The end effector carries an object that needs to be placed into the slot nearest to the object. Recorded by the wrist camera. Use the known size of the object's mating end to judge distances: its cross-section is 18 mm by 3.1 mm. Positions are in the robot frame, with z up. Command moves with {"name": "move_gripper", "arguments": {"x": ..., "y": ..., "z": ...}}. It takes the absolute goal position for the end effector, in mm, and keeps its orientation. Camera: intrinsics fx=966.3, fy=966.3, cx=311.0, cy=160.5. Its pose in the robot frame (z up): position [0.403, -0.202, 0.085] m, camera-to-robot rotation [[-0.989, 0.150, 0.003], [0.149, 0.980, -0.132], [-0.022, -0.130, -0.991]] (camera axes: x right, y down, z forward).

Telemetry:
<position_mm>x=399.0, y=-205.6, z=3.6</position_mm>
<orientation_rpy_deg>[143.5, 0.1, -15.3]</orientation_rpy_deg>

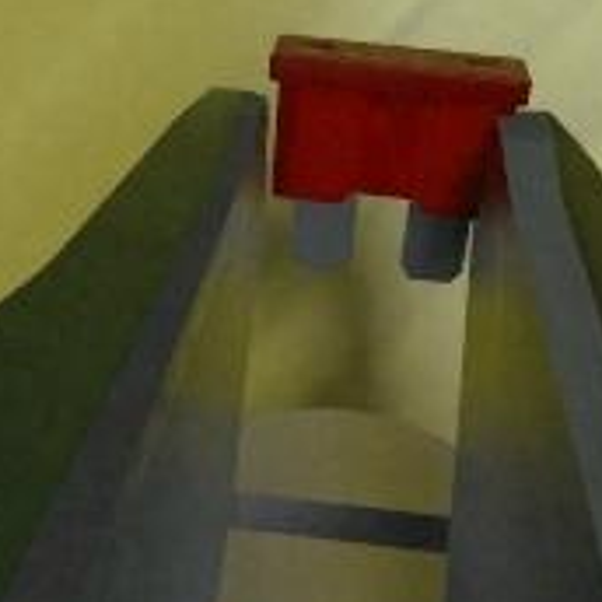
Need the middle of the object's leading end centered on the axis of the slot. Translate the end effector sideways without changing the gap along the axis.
{"name": "move_gripper", "arguments": {"x": 400.0, "y": -202.9, "z": 9.0}}
